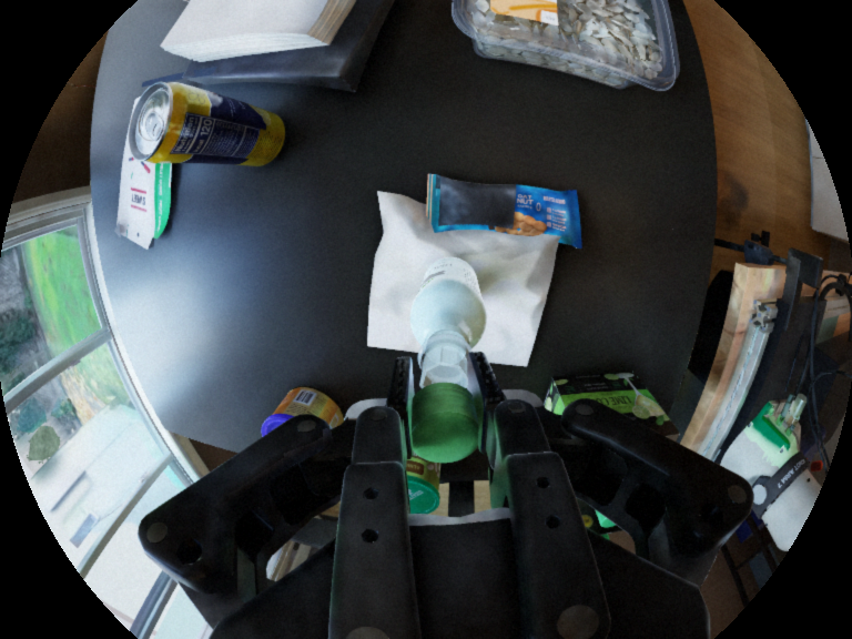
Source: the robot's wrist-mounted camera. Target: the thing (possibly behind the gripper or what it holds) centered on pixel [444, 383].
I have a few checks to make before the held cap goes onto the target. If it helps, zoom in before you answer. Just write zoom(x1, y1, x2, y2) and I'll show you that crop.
zoom(370, 330, 490, 450)
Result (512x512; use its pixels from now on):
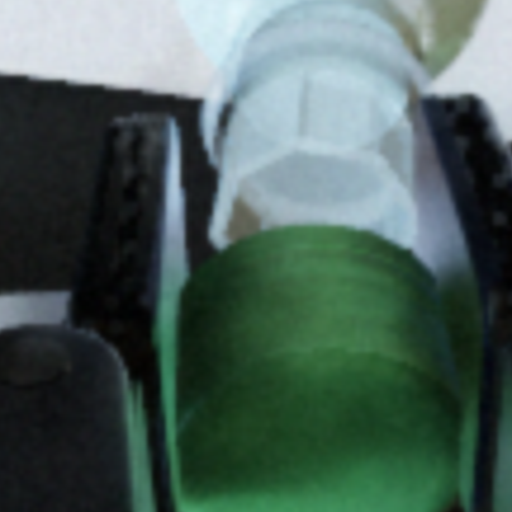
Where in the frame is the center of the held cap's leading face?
(309, 339)
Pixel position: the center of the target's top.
(314, 226)
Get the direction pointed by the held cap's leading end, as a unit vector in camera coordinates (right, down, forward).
[0.00, -0.36, 0.93]
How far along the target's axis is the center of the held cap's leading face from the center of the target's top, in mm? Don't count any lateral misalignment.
12.5 mm
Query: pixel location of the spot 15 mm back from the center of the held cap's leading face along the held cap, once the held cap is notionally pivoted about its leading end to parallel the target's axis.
(300, 454)
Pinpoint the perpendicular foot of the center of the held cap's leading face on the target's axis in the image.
(308, 305)
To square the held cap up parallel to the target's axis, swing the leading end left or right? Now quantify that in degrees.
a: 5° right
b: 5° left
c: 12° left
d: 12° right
a
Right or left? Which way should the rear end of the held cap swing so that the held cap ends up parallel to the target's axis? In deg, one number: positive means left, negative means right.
5
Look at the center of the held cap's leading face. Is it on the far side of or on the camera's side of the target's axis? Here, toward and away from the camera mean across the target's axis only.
Far side
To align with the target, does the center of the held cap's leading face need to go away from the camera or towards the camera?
Towards
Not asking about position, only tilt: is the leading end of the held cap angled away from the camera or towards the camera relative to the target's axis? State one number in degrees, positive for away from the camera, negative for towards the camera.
1
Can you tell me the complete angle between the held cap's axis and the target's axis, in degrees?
6°
